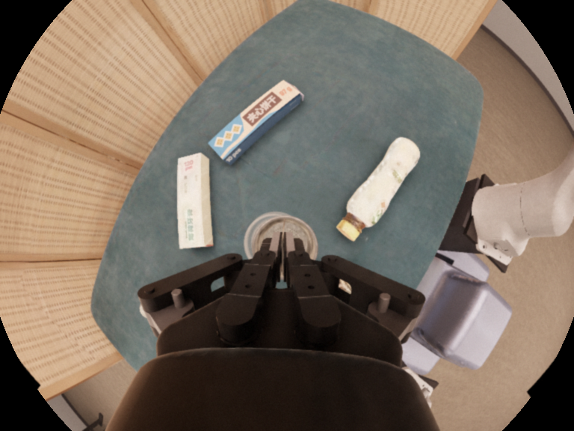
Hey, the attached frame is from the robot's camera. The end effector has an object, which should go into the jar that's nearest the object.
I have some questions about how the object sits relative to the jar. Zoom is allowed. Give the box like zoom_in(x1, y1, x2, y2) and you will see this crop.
zoom_in(230, 160, 380, 310)
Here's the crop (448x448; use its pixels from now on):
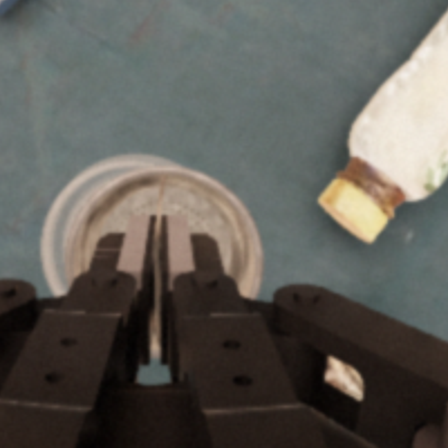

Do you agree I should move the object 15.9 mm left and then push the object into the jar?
No. Tilt the object's back end 6.2° left and 9.3° up in the image, pivoting on its leading end. Then make that move, and push it straight in.

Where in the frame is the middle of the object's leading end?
(164, 254)

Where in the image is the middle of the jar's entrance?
(124, 249)

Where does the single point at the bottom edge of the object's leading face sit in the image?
(164, 326)

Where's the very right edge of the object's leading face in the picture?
(240, 252)

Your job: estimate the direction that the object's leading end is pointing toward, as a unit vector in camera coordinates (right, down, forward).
[-0.01, -0.07, 1.00]

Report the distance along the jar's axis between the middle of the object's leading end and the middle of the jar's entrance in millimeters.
Can't tell exactly from nearly end-on: probably 18 to 40 mm. A side view would help.

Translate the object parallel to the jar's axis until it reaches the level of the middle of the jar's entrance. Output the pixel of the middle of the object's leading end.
(173, 250)

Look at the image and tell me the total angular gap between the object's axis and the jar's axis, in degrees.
11.2
